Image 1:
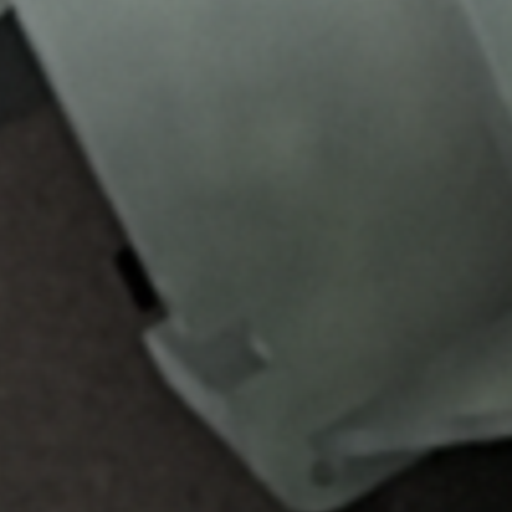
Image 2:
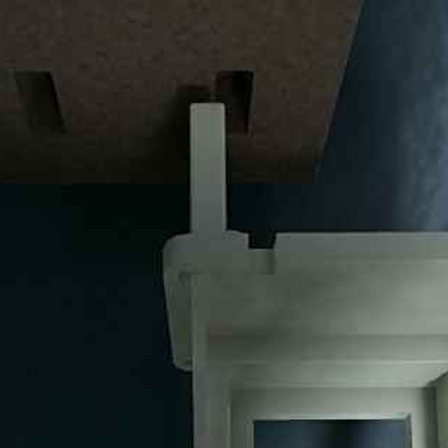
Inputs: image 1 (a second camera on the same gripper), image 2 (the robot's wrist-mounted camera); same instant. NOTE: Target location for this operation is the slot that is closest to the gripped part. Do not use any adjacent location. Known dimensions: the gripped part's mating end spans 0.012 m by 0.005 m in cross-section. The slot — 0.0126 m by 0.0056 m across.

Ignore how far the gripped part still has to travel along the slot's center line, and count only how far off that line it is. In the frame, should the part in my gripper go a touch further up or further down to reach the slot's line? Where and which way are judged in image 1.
up
